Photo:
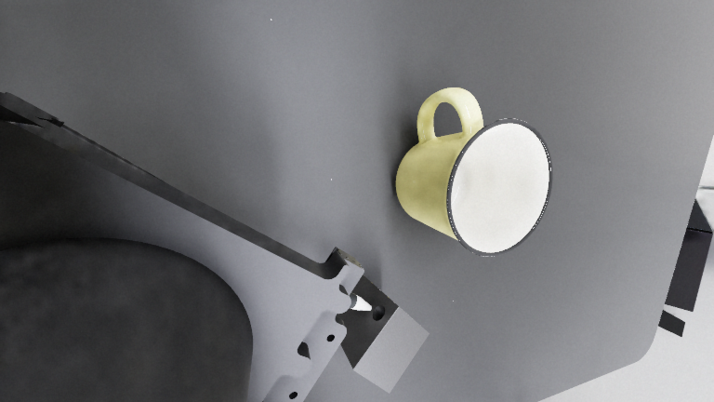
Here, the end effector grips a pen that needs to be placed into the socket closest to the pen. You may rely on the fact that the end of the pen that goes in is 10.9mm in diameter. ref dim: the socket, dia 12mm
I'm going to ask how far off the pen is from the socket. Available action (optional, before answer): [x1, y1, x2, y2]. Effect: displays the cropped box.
[340, 260, 440, 360]
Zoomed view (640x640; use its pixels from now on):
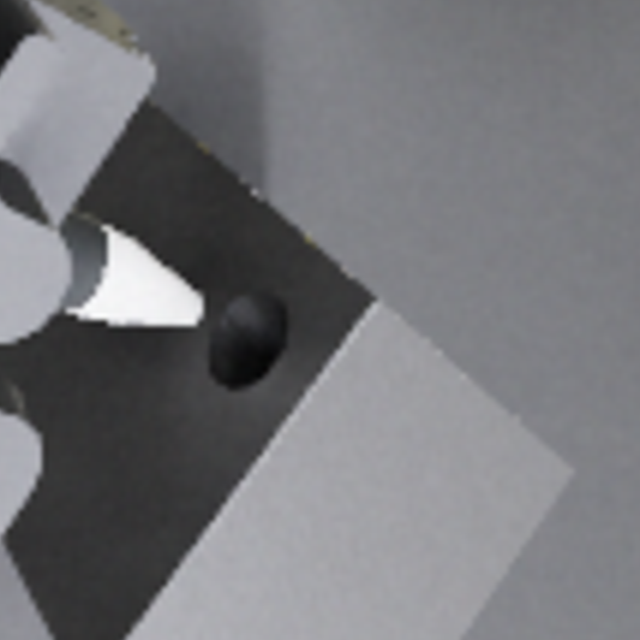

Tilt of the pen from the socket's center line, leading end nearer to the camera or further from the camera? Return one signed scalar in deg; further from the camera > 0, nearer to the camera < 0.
3

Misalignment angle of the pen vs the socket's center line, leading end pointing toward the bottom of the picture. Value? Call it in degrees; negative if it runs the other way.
-13

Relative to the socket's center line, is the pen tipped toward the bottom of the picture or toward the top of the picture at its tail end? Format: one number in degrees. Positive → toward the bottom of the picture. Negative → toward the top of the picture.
13

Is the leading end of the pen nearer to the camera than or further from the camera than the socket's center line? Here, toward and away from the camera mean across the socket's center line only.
Further

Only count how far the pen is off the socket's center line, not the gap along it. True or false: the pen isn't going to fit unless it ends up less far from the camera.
True

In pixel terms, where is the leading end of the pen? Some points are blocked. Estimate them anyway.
[192, 309]

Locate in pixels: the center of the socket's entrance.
[247, 338]

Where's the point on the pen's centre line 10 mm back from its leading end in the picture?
[132, 285]

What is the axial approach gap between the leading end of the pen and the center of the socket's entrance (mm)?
1.4

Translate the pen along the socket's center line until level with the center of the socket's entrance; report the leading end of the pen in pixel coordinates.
[199, 315]

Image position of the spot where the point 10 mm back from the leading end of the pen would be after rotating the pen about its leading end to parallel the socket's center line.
[140, 267]
